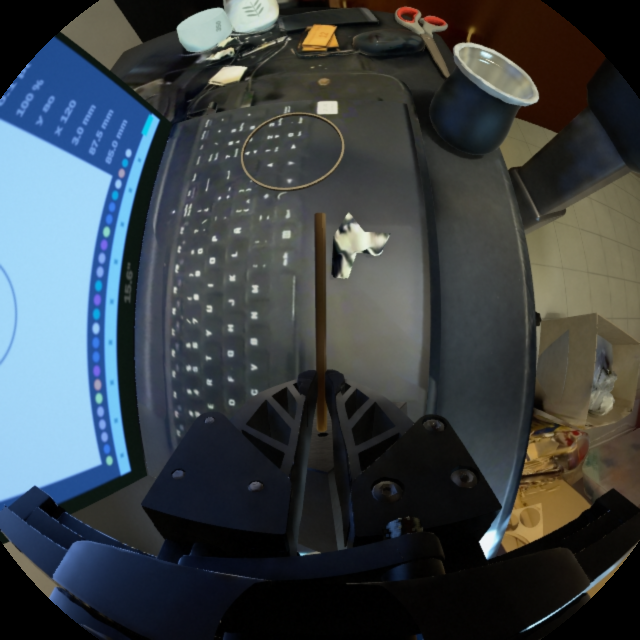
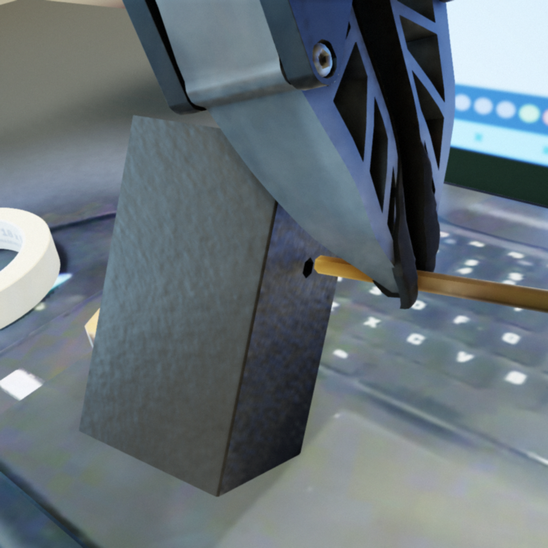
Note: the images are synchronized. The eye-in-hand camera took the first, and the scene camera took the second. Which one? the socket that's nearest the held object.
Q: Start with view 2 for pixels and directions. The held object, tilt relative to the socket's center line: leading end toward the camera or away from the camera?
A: Away
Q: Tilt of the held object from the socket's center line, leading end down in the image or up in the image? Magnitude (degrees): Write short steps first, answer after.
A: Leading end at x=319, y=264
50 mm back along its center line: x=504, y=294
If it were straight, that would be at x=512, y=312
The difference has a component of 15.0 px up in the image
At about 4.5 px/mm, that's 15.0 / 4.5 = 3.3 mm
Its tail end leans asin(3.3 / 50) = 4° that way, so its leading end points down in the image
Answer: Down, 4°
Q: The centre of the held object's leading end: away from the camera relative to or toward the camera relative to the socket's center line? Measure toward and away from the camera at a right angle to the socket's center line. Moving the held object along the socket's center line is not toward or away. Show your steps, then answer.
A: View 2: leading end at x=319, y=264, socket at x=308, y=267
View 1: leading end at x=321, y=429, socket at x=323, y=434
Let g be the gap along the axis, d the offset away from view 2's camera, and s the offset downward in view 2
s ≈ -1.7 mm
In view 2 it looks 2.6 mm out along the axis: 0.9 g + 0.44 d = 2.6
In view 1 it looks -0.3 mm across the axis (right is positive): -0.73 d + 0.69 s = -0.3
Solving: g = 3.5 mm, d = -1.2 mm
Answer: Toward
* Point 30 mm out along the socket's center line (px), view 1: x=315, y=375
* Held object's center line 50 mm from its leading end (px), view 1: x=320, y=326
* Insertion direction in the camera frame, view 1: [0.11, 0.99, -0.04]
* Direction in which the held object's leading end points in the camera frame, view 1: [0.01, 0.99, 0.14]
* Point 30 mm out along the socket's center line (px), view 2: x=414, y=295
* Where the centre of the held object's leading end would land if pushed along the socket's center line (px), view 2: x=307, y=261
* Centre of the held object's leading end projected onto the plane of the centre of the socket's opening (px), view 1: x=322, y=436
